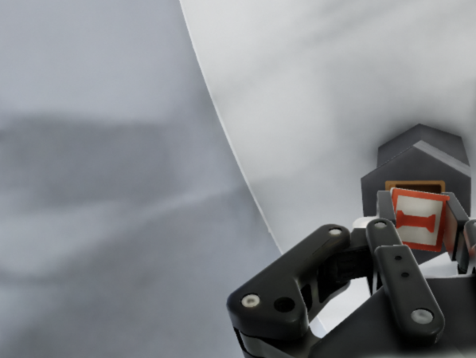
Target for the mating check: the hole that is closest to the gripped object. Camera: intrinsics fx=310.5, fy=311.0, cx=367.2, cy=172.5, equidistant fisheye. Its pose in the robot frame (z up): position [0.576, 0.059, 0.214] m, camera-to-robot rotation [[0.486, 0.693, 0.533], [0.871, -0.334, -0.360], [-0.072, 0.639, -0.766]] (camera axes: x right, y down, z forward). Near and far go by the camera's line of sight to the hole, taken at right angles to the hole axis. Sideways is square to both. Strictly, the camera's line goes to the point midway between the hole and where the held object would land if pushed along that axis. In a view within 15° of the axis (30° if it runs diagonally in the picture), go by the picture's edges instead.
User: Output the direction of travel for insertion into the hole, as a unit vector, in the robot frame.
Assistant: [0.51, -0.01, -0.86]

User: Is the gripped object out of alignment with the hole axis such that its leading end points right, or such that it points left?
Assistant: left

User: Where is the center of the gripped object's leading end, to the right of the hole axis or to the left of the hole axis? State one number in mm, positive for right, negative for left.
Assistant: 0

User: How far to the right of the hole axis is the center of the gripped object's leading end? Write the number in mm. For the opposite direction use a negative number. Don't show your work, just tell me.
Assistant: 0

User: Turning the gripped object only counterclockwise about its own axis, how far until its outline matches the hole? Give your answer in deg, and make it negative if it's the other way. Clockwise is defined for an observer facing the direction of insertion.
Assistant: 9.9

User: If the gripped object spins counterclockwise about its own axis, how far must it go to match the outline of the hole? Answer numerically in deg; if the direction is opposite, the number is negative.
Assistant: 9.9

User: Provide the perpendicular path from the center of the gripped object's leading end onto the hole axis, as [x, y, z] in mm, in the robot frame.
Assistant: [0.1, 0.5, 0.1]

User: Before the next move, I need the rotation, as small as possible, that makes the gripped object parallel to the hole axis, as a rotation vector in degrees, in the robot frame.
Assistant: [17, 8, 10]

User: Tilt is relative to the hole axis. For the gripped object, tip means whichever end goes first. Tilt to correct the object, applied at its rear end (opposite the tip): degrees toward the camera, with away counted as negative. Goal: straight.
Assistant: -19.9°

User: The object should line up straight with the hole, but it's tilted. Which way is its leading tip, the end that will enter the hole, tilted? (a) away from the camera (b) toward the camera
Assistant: a

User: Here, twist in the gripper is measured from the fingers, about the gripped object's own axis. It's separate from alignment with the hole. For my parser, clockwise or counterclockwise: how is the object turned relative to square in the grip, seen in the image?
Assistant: clockwise

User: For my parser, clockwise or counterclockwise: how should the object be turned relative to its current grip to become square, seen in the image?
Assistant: counterclockwise
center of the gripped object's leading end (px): (411, 215)
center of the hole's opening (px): (415, 209)
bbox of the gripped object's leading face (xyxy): [383, 187, 439, 242]
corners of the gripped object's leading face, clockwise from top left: (390, 187), (439, 194), (432, 242), (383, 235)
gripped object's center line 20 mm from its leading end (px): (415, 218)
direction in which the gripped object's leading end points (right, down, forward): [0.04, 0.06, 1.00]
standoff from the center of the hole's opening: 11 mm
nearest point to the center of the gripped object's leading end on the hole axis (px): (412, 215)
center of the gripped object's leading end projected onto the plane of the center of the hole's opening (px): (414, 209)
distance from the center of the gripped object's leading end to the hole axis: 1 mm
